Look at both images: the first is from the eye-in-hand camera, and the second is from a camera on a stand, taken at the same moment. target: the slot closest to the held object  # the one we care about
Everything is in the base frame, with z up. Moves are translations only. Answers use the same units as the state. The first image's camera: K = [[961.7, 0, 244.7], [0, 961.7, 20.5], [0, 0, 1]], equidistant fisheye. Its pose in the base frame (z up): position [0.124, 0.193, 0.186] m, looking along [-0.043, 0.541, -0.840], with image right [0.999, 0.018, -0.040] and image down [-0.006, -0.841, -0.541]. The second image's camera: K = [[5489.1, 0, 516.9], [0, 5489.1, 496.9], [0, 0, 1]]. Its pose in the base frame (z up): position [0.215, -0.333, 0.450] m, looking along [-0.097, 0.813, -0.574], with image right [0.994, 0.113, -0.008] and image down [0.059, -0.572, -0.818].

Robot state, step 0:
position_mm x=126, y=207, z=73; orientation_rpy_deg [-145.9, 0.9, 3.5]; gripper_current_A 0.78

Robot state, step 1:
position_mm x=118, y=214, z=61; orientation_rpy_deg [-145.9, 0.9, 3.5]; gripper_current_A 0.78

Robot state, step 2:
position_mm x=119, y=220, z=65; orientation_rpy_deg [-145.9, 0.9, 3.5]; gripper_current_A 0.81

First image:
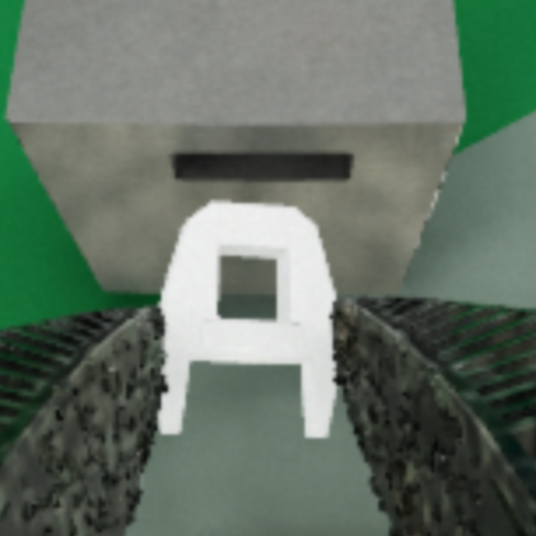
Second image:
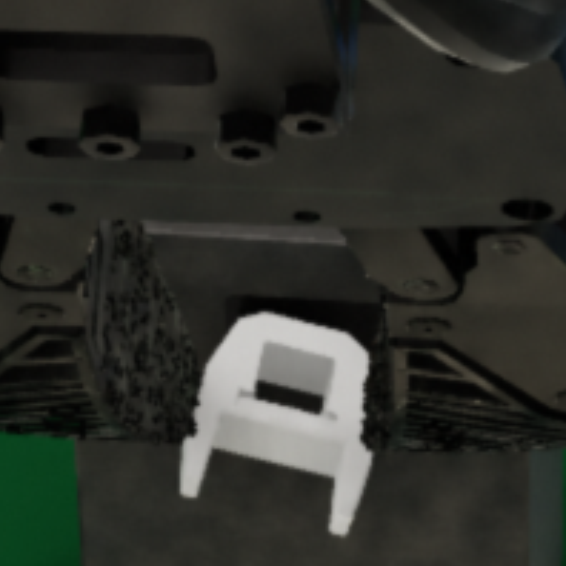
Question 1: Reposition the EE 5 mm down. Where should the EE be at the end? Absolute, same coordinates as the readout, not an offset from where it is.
x=119, y=220, z=60
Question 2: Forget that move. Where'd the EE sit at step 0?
x=126, y=207, z=73
